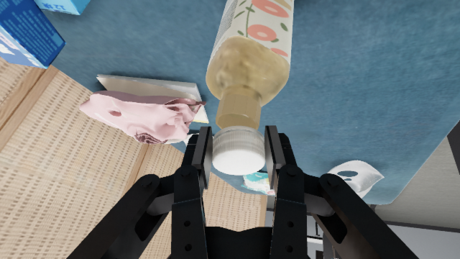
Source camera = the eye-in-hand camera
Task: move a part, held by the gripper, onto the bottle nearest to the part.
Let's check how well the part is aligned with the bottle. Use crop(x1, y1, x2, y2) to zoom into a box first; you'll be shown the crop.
crop(200, 80, 300, 180)
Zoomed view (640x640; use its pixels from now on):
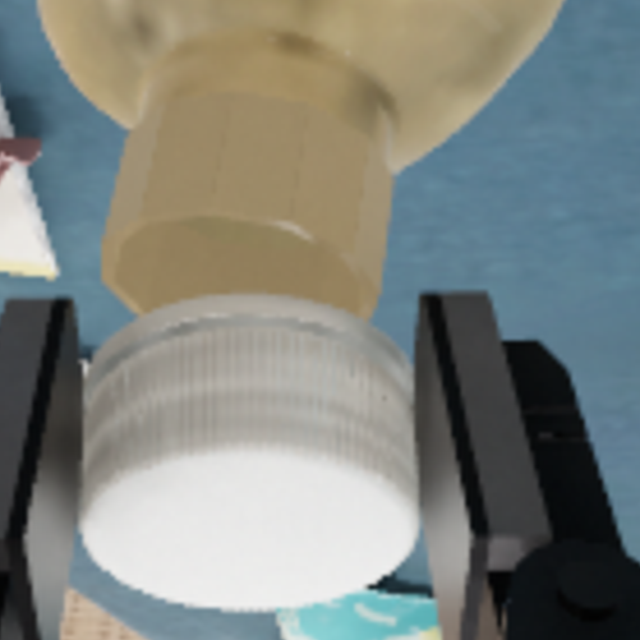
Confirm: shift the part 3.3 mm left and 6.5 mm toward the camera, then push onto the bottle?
No. Swing the part's tail end 8 deg left and 10 deg away from the camera, pivoting on its leading end. Then make that move, and push it straight on.
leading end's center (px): (247, 394)
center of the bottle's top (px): (237, 286)
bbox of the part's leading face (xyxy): [83, 291, 414, 479]
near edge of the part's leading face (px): (262, 291)
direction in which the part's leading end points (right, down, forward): [0.02, -0.79, 0.61]
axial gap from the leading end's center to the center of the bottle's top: 10.1 mm
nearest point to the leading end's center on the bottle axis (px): (222, 365)
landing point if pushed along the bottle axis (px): (260, 317)
